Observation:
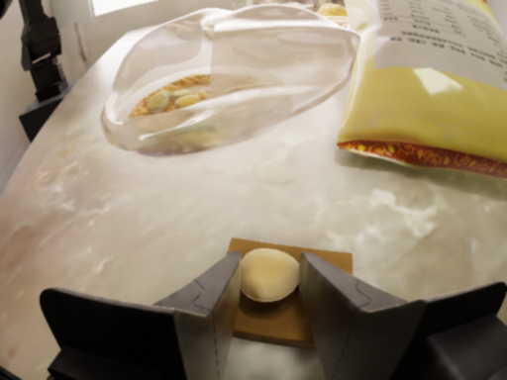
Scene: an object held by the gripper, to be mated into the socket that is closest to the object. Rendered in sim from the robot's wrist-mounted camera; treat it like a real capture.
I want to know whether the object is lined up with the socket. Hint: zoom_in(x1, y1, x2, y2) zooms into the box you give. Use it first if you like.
zoom_in(200, 230, 310, 340)
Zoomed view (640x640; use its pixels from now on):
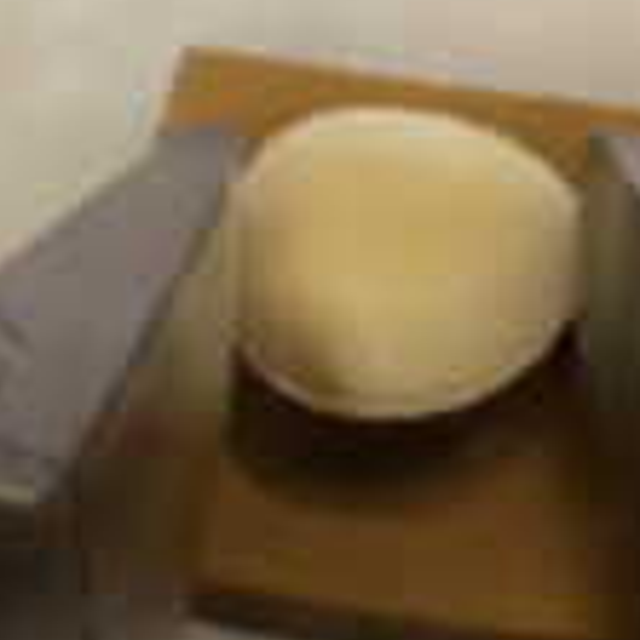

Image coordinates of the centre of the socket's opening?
(388, 336)

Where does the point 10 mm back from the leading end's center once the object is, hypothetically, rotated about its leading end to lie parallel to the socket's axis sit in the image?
(400, 225)

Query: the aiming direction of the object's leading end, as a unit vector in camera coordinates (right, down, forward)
[-0.03, 0.83, 0.56]

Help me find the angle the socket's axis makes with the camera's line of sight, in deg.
25 degrees

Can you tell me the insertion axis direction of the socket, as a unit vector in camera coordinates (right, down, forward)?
[0.02, 0.73, 0.69]

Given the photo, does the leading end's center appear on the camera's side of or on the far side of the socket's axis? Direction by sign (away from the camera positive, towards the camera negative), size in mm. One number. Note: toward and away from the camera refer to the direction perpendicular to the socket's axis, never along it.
+2.5

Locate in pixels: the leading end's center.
(397, 287)

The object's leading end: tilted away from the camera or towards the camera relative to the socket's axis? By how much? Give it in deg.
towards, 10 degrees

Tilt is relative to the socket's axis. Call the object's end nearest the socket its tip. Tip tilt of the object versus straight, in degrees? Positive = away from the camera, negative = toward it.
-10°

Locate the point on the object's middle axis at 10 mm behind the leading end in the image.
(407, 207)

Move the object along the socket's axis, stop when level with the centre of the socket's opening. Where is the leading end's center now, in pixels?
(396, 309)

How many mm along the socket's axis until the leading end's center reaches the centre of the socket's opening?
3.9 mm

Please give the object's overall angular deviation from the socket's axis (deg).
10 degrees
